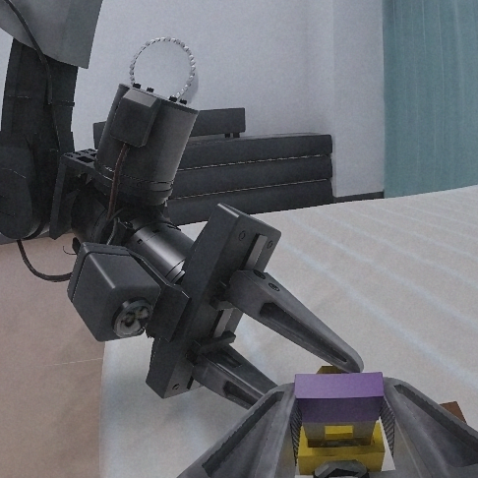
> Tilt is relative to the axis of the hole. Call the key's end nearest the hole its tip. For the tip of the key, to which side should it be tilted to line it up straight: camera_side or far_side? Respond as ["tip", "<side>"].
["tip", "camera_side"]
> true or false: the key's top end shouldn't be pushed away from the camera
false
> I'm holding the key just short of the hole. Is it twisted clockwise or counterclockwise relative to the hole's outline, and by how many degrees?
Clockwise, 2 degrees.
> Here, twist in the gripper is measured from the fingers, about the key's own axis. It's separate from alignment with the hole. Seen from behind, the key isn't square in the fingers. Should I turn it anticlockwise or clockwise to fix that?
anticlockwise
